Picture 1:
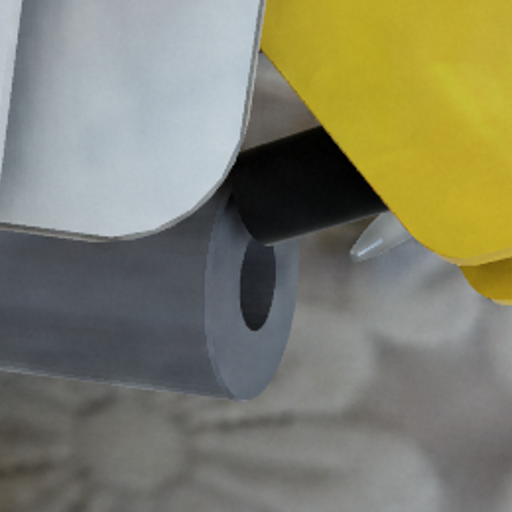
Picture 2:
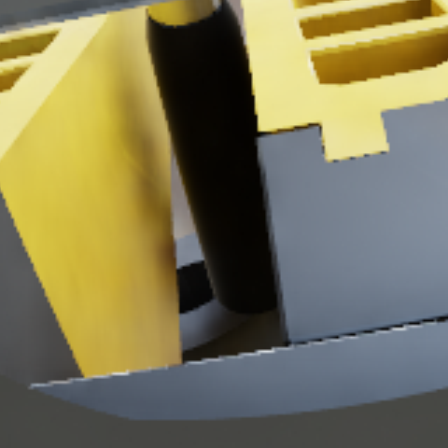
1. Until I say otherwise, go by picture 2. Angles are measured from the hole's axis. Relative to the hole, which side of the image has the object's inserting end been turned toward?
Left
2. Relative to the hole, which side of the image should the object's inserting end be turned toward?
Right
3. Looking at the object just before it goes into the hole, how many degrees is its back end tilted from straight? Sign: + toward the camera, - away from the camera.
+18°
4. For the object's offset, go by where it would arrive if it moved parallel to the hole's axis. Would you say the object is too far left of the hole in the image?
No
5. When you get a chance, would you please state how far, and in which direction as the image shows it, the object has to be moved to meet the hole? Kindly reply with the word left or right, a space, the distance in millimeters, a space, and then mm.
left 7.8 mm
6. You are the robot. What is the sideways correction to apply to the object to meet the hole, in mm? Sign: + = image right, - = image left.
-7.8 mm
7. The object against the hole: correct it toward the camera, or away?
away
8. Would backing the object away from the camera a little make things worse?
No
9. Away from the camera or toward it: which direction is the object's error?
Toward the camera.
